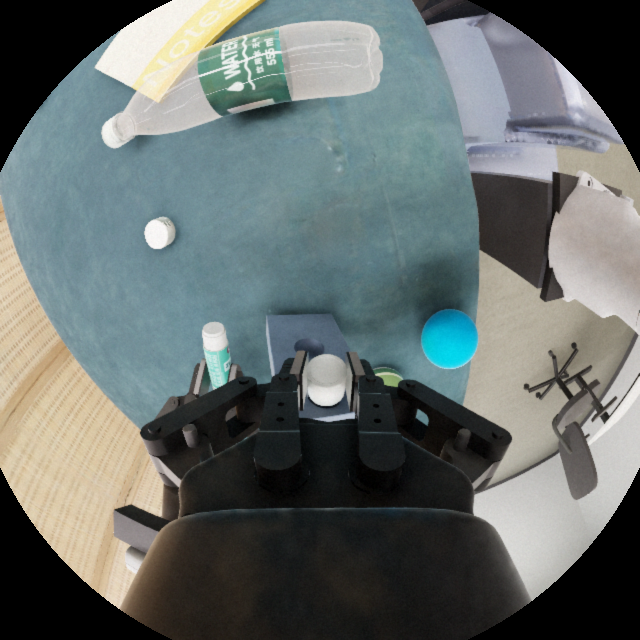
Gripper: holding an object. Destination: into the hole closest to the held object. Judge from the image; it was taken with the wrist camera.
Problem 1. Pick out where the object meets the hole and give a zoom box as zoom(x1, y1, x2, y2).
zoom(250, 330, 350, 430)
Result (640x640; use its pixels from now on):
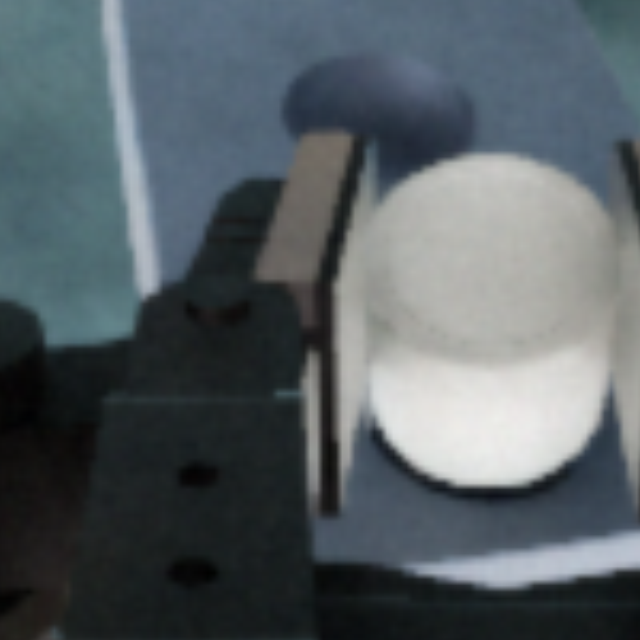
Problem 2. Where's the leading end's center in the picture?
[488, 384]
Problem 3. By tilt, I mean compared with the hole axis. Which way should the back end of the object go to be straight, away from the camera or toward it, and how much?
Away from the camera, 12 degrees.
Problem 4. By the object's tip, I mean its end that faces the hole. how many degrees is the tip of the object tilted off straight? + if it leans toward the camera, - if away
-12°
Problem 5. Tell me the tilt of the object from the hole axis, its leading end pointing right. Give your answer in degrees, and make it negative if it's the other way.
6
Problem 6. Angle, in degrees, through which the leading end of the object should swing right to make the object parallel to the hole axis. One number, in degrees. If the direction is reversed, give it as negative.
-6
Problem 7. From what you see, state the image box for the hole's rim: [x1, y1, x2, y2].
[360, 319, 597, 502]
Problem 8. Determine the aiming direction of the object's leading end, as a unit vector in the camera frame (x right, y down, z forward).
[0.01, 0.72, 0.69]
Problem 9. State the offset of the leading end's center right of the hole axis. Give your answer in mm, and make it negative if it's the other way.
0
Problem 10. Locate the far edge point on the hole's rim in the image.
[499, 323]
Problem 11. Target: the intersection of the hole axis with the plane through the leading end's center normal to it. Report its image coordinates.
[484, 387]
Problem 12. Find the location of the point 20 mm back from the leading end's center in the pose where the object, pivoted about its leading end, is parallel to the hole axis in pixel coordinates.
[517, 253]
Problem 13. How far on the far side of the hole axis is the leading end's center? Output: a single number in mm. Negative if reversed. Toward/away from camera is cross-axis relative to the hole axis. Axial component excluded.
1
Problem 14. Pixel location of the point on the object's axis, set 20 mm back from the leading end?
[490, 282]
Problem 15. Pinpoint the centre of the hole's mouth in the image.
[480, 406]
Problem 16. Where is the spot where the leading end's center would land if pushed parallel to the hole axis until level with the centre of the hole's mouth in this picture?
[483, 403]
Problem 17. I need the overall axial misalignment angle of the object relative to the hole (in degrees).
14°
